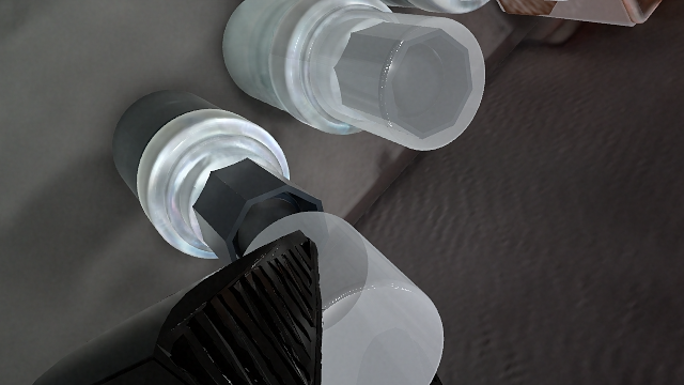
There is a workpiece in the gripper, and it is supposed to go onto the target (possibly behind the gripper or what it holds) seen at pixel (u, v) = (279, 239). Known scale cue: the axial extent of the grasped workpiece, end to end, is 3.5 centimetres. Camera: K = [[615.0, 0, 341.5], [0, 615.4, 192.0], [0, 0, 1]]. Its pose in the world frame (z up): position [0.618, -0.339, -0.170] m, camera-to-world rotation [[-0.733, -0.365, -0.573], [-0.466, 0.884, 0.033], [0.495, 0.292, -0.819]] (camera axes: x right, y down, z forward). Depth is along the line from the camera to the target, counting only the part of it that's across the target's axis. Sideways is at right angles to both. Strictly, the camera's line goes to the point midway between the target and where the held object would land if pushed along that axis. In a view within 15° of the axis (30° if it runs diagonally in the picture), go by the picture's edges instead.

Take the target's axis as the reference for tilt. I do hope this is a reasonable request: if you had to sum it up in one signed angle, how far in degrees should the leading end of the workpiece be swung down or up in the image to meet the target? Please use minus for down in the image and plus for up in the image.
-5.8°

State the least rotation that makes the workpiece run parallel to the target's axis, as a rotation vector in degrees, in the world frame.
[4, -7, 0]

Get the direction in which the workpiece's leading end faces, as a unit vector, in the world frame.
[-0.12, -0.07, -0.99]

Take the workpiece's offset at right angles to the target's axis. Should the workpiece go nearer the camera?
Yes

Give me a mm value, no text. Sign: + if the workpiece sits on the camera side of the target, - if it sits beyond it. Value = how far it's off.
-7.6

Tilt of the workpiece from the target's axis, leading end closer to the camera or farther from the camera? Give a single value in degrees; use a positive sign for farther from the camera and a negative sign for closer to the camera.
+5.5

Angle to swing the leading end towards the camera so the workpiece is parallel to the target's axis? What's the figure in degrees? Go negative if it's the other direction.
+5.5

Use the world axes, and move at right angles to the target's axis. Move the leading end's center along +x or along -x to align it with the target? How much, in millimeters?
+x, 6.5 mm

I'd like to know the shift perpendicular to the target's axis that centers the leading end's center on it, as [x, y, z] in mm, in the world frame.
[6.5, -4.7, 0.0]

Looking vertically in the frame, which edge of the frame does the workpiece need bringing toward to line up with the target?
The top edge
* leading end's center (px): x=304, y=276
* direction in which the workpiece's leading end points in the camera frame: [-0.37, -0.31, 0.88]
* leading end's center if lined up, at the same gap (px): x=291, y=249
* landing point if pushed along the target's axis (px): x=292, y=266
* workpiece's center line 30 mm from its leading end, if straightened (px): x=376, y=342
